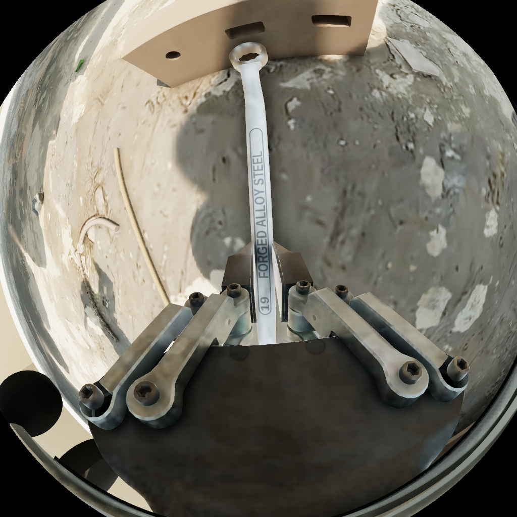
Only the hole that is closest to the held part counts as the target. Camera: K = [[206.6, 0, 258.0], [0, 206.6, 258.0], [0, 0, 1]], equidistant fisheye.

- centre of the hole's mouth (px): [245, 30]
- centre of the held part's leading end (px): [248, 46]
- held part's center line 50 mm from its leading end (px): [250, 93]
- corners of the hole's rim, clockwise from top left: [223, 30], [262, 21], [266, 31], [230, 39]
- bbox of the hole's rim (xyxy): [223, 21, 266, 39]
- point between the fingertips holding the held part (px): [262, 245]
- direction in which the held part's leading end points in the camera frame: [-0.05, -0.98, -0.17]
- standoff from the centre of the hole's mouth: 5.1 mm
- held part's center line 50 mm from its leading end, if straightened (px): [251, 96]
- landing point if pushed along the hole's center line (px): [247, 42]
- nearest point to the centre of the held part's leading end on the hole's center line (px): [245, 34]

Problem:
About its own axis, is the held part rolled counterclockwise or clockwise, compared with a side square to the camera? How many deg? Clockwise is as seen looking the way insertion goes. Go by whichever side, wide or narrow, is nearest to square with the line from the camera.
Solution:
counterclockwise, 11°

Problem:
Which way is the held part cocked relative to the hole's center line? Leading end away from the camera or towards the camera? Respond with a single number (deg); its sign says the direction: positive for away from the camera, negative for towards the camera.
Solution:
4

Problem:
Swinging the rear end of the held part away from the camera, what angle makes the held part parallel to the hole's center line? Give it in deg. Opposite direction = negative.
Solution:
4

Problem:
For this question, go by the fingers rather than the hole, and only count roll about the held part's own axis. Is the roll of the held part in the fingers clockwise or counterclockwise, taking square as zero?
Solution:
counterclockwise

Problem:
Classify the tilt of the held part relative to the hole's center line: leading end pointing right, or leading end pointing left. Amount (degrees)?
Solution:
right, 1°

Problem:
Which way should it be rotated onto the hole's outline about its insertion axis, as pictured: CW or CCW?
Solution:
CCW

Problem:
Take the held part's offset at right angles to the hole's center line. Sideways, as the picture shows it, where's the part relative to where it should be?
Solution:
Too far right

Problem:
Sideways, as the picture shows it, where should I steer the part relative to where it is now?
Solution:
Further left

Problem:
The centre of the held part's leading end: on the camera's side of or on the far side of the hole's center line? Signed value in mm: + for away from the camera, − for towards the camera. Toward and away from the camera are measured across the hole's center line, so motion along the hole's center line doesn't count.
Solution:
14.0

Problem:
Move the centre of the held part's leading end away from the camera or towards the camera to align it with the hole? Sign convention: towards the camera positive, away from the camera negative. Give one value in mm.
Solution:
14.0
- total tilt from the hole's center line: 4°
